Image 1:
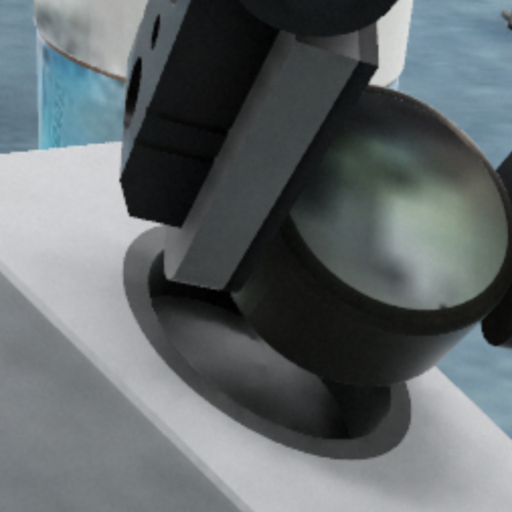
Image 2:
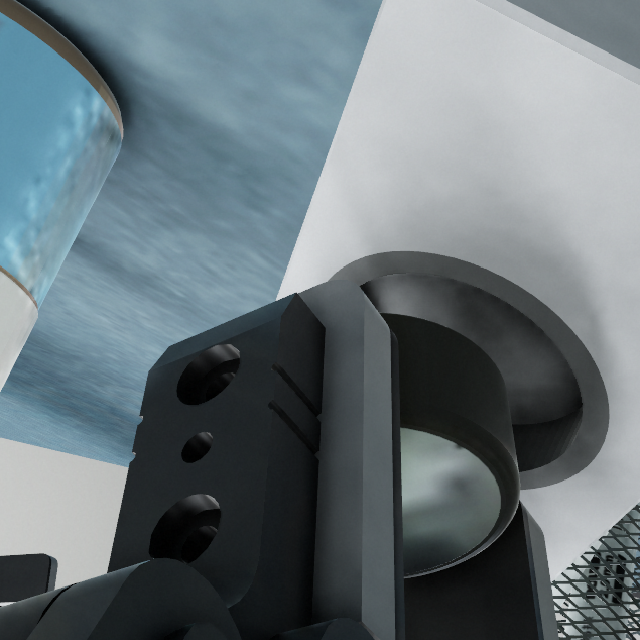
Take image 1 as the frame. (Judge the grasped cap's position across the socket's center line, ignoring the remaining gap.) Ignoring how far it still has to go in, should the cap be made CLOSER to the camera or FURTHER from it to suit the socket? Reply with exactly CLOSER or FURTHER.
CLOSER
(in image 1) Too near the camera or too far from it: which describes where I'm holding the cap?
Too far from it.
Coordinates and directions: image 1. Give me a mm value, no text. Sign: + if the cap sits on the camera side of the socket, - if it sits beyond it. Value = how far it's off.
-6.1
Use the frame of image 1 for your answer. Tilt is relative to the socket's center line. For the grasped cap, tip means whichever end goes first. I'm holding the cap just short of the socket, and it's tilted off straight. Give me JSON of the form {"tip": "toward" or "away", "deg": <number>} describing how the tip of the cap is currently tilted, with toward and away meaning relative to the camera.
{"tip": "away", "deg": 26}
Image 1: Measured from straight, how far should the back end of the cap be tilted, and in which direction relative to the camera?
26°, away from the camera
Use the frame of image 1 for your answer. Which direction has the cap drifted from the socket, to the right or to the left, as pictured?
It has drifted to the right.
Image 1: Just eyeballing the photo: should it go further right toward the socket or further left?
It should go further left.
